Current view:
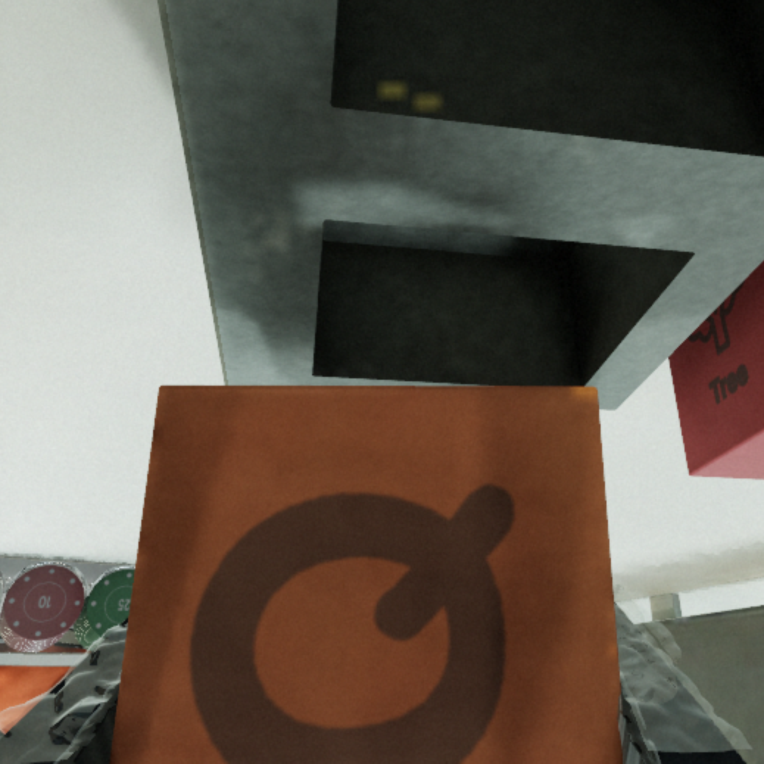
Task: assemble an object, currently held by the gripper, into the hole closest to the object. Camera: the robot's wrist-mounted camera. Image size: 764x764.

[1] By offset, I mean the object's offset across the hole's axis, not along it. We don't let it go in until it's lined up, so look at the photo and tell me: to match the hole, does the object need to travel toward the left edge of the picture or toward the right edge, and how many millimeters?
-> Toward the right edge, 13.6 mm

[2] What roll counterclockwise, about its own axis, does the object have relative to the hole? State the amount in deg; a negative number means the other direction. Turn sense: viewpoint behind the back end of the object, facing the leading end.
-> +9

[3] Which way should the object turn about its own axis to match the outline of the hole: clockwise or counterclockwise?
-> clockwise

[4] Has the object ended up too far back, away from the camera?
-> No

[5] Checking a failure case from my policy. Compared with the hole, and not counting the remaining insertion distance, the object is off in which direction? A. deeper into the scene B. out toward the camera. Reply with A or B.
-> B

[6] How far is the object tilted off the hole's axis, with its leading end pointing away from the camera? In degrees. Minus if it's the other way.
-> -8

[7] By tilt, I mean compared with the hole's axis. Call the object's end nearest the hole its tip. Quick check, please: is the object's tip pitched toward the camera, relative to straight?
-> Yes

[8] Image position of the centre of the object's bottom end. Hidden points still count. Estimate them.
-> (390, 428)

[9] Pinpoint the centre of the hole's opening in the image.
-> (478, 322)

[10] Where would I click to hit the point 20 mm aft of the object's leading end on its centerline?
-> (387, 576)

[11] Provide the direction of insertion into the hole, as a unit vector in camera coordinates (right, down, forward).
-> [-0.03, -0.87, 0.49]

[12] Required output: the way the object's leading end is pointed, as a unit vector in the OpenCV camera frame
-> [-0.02, -0.93, 0.37]

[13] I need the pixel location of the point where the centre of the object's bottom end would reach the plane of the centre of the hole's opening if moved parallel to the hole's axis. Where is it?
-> (393, 306)

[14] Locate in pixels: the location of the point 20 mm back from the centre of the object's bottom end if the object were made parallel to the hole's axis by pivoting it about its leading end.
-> (387, 573)
